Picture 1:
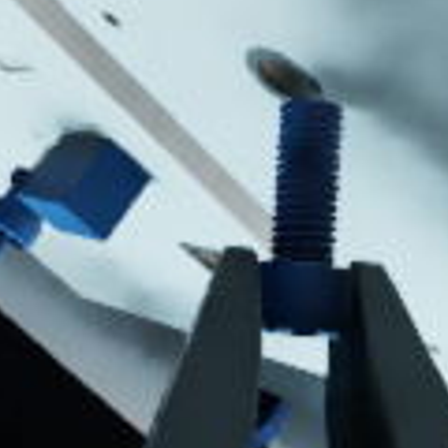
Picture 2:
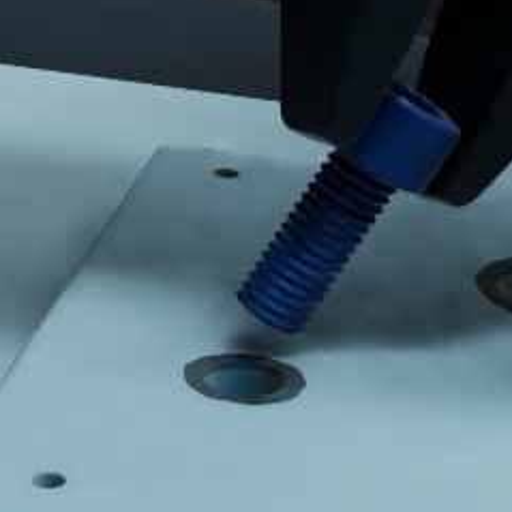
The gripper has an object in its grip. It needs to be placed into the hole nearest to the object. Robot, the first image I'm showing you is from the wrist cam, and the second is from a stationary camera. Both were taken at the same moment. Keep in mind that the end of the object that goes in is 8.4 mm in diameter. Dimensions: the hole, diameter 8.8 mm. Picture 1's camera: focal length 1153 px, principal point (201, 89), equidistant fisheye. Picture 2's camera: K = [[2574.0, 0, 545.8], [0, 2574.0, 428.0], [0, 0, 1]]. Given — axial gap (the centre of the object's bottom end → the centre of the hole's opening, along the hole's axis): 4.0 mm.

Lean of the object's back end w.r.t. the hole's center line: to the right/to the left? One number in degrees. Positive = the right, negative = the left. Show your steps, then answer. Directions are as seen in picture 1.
Leading end at (312, 107)
20 mm back along its center line: (300, 265)
If it were straight, that would be at (226, 235)
The difference has a component of 79.0 px to the right
At about 8.24 px/mm, that's 79.0 / 8.24 = 9.6 mm
Its back end leans asin(9.6 / 20) = 29° that way, so its leading end points to the left
Answer: 29

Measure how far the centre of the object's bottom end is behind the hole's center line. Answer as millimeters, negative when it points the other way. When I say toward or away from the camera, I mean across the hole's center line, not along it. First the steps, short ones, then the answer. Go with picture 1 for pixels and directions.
Picture 1: leading end at (312, 107), hole at (285, 80)
Picture 2: leading end at (267, 314), hole at (244, 378)
Let g be the gap along the axis, d the offset away from picture 1's camera, and s the offset to the right in picture 1
s ≈ 4.9 mm
In picture 1 it looks 0.9 mm out along the axis: 0.92 g + 0.4 d - 0.01 s = 0.9
In picture 2 it looks 7.0 mm out along the axis: 0.91 g - 0.38 d + 0.16 s = 7.0
Solving: g = 4.0 mm, d = -6.8 mm
Answer: -6.8

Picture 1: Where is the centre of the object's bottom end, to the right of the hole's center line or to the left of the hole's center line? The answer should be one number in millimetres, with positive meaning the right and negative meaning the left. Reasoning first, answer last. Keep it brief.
Leading end at (312, 107), hole at (285, 80)
Gap along the axis ≈ 4.0 mm
Pushed straight in, it lands at (328, 83)
Its miss has a component of 37.7 px to the right
Scale that way ≈ 7.7 px/mm
Offset = 37.7 / 7.7 = 4.9 mm
Answer: 4.9

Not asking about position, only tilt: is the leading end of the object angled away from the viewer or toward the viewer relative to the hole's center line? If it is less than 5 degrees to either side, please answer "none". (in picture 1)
Toward

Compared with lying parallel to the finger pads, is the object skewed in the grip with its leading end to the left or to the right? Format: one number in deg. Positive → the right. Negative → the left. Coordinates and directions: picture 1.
-1
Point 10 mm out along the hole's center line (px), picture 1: (245, 138)
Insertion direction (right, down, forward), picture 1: [0.55, -0.76, 0.36]
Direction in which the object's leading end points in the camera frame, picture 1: [0.09, -0.96, 0.26]
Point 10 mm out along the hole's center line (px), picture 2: (251, 290)
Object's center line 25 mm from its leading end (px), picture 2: (396, 125)
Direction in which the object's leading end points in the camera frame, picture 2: [-0.57, 0.79, 0.22]
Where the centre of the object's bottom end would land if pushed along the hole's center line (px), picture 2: (264, 348)

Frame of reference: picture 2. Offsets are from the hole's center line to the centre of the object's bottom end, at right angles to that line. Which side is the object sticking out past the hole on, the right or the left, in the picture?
right
